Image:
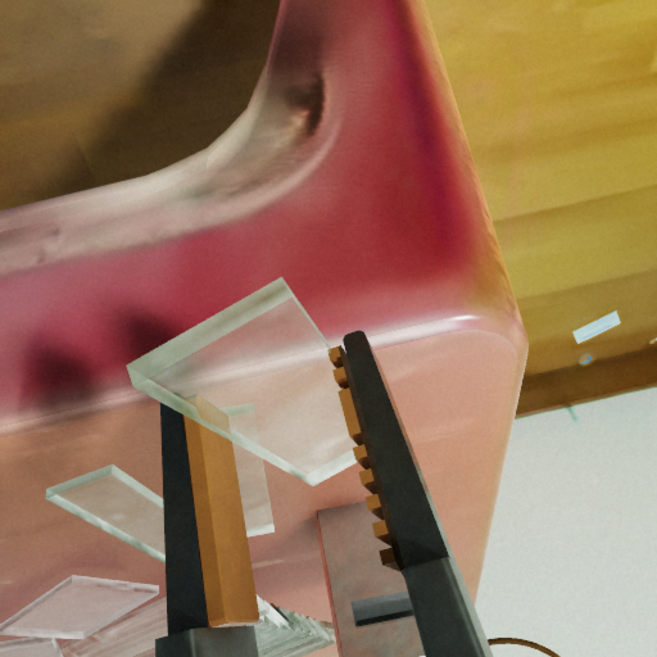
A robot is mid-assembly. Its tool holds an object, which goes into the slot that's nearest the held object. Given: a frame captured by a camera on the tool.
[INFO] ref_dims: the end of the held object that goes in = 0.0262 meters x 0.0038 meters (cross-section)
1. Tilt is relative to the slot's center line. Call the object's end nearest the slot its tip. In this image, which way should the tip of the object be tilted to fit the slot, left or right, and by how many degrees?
Left, 11 degrees
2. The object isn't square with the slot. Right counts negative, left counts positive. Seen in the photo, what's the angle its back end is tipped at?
11°
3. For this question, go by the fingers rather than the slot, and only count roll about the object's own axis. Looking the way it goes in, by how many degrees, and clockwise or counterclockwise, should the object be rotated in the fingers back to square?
It should be rotated 12° clockwise back to square.
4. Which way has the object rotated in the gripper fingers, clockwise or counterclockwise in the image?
Counterclockwise
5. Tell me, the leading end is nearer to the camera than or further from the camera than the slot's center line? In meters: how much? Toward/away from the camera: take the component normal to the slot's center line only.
further, 0.0080 m
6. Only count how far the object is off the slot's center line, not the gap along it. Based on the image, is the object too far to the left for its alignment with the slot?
Yes
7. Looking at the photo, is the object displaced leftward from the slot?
Yes
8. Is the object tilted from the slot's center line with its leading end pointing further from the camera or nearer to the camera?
further
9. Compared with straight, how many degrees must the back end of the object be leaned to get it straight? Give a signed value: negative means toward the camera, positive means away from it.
+20°
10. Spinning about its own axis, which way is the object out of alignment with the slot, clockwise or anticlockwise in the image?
It's out anticlockwise.
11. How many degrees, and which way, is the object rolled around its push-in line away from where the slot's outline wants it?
13° counterclockwise.
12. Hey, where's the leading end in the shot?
(350, 458)
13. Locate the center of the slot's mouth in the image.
(393, 606)
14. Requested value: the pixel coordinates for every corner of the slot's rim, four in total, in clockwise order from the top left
(350, 601), (429, 586), (436, 610), (355, 627)
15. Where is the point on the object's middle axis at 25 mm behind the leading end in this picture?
(327, 438)
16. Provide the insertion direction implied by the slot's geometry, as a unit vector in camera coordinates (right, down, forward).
[0.02, 0.66, 0.75]
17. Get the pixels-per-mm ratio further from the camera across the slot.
2.7
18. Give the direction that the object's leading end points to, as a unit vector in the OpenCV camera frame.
[0.26, 0.38, 0.89]
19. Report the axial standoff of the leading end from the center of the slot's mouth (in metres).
0.0960 m
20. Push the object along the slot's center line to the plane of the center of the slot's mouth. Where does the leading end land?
(348, 578)
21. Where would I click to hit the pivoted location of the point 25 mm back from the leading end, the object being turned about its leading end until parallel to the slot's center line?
(351, 407)
